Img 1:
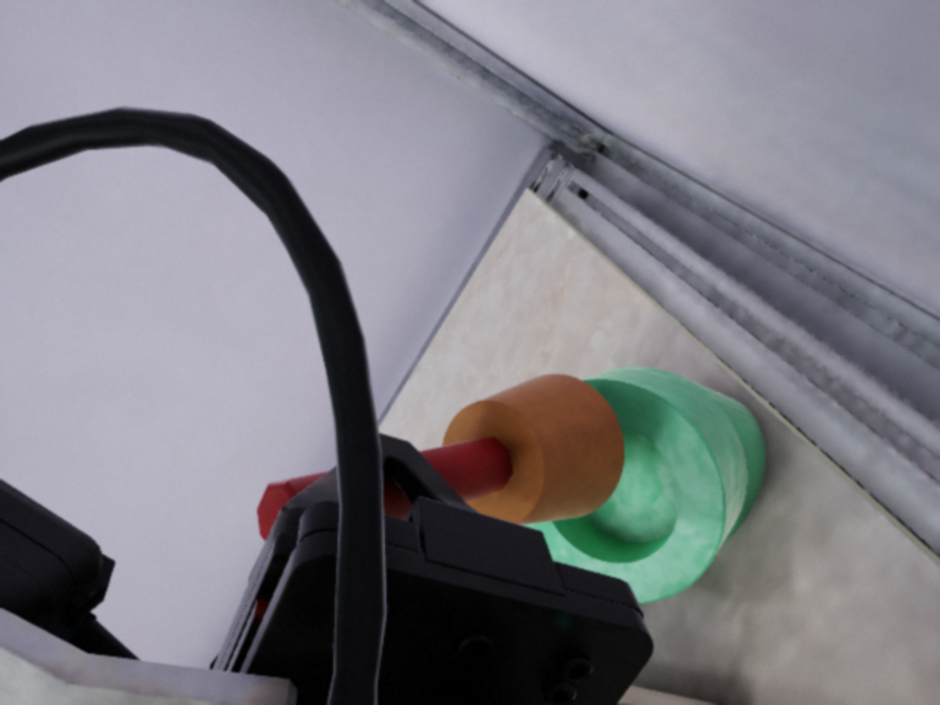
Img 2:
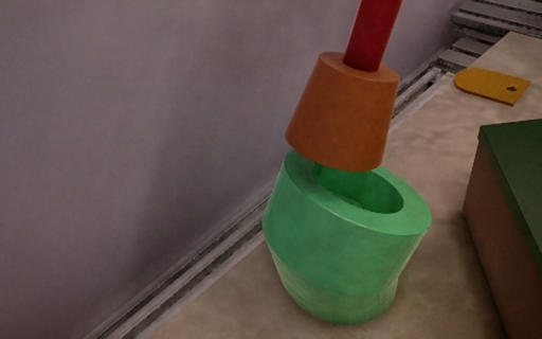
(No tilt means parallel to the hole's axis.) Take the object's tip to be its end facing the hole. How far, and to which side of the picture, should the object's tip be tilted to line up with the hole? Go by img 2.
4° to the left
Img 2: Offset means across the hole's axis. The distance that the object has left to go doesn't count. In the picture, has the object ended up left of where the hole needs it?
Yes
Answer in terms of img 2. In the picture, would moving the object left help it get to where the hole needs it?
No
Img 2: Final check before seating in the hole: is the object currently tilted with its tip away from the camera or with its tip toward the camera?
It is tilted with its tip 5° away from the camera.
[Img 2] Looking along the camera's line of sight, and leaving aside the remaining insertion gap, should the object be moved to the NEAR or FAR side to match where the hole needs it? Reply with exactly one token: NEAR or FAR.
FAR
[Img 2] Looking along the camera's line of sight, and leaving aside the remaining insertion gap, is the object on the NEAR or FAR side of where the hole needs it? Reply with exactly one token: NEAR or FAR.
NEAR
